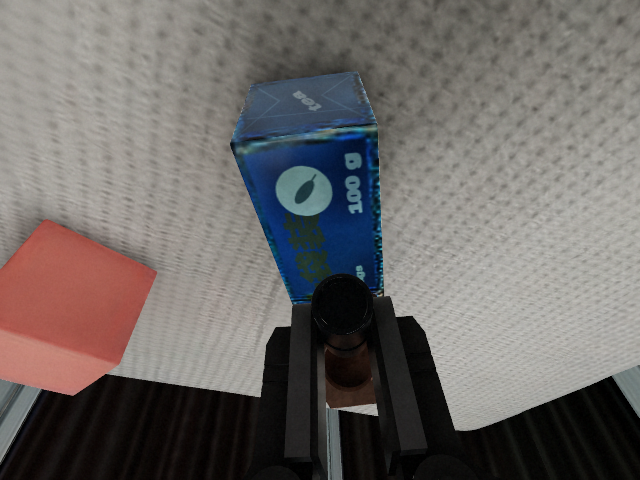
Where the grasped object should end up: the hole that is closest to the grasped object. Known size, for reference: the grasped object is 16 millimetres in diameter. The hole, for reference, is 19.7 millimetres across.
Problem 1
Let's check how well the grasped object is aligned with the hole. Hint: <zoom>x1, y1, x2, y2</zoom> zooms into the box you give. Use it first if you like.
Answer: <zoom>240, 220, 440, 420</zoom>
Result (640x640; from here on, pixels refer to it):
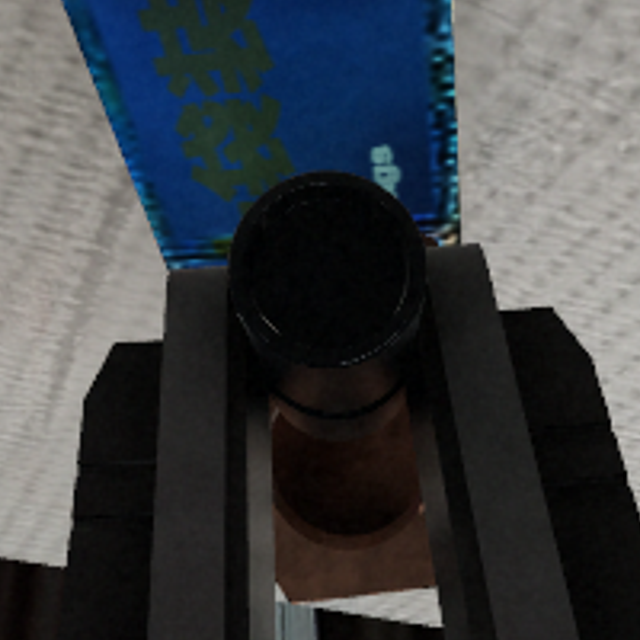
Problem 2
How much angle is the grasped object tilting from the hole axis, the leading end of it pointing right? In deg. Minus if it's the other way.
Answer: 0
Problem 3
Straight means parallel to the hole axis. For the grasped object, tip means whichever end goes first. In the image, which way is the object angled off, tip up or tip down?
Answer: Tip down
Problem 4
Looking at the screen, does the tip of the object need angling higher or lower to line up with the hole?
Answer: Higher
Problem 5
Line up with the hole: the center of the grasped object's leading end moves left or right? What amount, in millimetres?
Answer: right, 0.4 mm
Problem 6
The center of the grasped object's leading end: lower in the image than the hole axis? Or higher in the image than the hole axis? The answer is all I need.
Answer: higher
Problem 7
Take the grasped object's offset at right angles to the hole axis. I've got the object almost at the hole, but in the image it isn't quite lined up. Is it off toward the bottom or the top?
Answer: top
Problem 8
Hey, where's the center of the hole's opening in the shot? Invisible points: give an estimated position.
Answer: [345, 458]
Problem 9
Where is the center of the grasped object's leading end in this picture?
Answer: [337, 362]
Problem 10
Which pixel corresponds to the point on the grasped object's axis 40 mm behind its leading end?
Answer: [328, 277]
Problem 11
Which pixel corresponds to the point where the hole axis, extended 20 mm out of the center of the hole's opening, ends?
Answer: [343, 477]
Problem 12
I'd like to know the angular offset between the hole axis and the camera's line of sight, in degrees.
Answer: 5°
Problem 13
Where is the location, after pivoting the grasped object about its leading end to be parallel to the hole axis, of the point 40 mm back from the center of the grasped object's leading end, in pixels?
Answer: [325, 365]
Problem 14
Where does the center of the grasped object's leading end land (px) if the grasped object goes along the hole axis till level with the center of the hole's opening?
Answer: [340, 362]
